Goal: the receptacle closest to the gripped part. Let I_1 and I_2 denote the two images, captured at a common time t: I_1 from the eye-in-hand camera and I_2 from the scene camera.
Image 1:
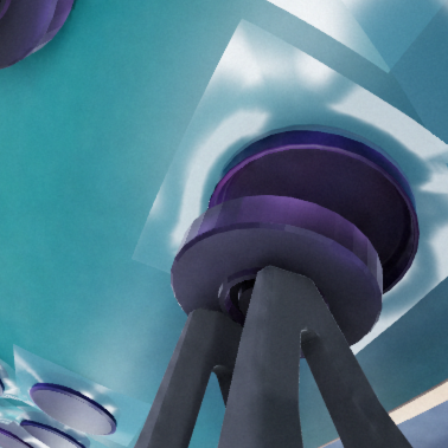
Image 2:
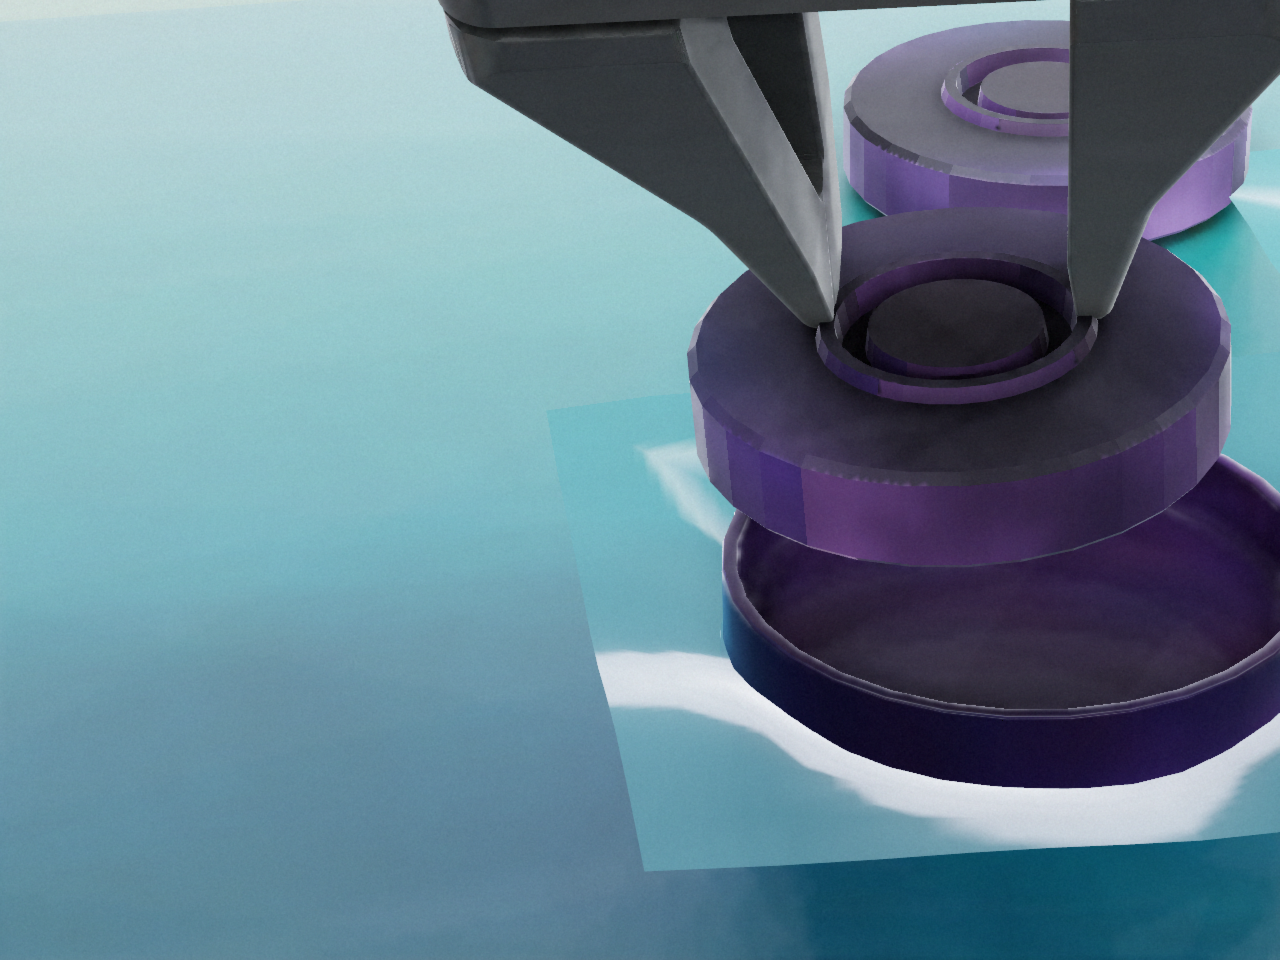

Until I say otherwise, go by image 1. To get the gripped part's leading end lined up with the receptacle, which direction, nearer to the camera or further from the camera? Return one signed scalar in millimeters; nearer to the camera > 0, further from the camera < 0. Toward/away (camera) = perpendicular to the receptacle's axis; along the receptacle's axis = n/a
3

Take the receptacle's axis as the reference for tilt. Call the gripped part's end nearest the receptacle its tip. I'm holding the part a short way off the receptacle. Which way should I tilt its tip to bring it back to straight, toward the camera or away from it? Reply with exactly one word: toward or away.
away
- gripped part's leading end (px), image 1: (280, 270)
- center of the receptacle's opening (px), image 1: (311, 240)
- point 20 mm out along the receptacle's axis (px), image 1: (303, 290)
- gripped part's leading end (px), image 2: (961, 431)
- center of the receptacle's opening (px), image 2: (1018, 550)
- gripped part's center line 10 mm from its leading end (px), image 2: (957, 347)
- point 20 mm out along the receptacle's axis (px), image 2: (1024, 380)
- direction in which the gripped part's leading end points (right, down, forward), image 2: [0.10, 0.84, 0.53]
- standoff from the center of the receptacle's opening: 12 mm
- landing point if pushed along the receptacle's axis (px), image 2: (959, 528)
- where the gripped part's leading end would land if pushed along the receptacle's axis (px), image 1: (286, 242)
